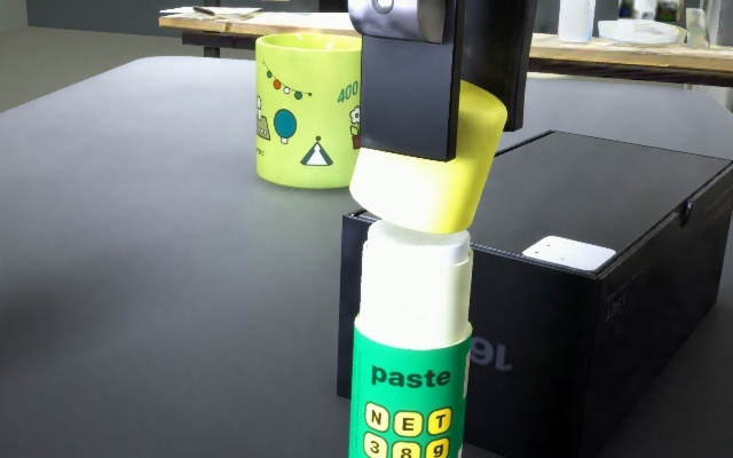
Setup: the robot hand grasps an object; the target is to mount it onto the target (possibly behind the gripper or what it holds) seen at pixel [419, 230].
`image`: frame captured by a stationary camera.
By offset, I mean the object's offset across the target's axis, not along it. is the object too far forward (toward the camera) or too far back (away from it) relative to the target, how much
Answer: too far back, 1.3 mm
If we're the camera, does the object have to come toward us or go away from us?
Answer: toward us
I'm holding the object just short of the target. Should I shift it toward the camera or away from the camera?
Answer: I should shift it toward the camera.
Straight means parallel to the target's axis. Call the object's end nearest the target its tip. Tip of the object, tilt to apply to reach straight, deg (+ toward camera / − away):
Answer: 6°
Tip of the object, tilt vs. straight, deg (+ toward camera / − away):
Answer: -6°
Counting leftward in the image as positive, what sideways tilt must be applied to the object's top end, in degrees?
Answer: 13°
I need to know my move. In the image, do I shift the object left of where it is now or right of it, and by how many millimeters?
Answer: Right of it, 2.4 mm
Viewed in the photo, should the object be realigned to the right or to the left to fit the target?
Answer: Right
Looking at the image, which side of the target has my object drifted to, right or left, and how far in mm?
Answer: Left, 2.4 mm
